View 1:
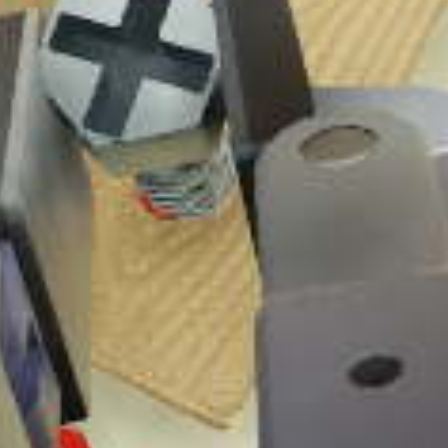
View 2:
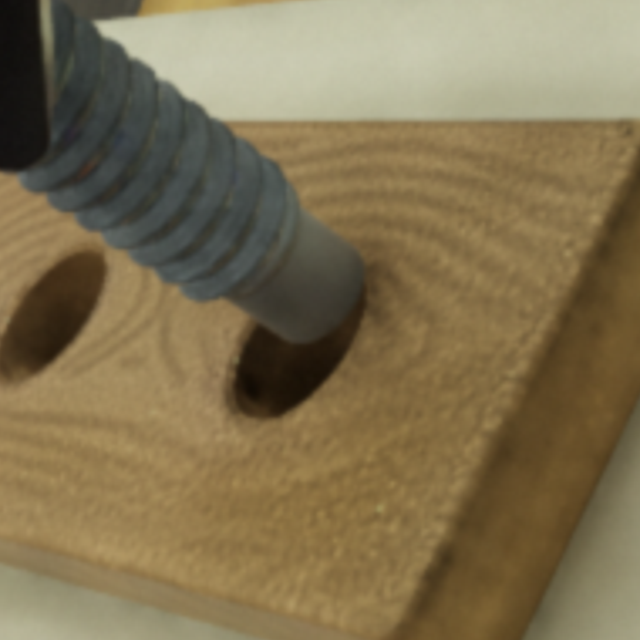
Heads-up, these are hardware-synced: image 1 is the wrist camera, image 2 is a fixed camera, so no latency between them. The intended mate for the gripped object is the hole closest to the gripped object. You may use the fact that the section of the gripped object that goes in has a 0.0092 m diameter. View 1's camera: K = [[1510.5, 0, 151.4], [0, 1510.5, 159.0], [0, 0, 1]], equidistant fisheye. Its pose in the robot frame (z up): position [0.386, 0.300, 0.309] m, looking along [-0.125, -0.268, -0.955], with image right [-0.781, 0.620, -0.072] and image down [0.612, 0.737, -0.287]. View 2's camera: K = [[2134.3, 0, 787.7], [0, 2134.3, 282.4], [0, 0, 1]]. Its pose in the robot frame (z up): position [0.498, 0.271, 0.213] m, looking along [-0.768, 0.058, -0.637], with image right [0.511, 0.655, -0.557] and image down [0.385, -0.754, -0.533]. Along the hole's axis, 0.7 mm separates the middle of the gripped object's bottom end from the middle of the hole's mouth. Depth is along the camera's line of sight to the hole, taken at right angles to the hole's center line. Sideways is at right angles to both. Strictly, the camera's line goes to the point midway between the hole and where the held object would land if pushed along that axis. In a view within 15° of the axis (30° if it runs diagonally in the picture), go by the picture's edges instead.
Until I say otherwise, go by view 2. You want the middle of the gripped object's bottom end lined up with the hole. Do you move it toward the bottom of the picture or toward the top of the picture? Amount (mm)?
Down, 3.8 mm
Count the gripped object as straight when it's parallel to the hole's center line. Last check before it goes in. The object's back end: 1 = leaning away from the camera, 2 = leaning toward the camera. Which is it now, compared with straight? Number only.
2
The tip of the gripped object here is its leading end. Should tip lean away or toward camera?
toward
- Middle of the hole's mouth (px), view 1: (180, 165)
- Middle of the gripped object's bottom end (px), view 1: (196, 190)
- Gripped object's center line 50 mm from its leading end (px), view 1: (134, 60)
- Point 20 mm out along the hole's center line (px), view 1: (170, 114)
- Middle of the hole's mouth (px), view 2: (294, 339)
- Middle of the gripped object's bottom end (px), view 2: (325, 296)
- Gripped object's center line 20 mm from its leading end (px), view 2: (122, 151)
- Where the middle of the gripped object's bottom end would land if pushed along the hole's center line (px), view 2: (332, 302)
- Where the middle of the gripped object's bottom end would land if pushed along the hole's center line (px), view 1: (197, 191)
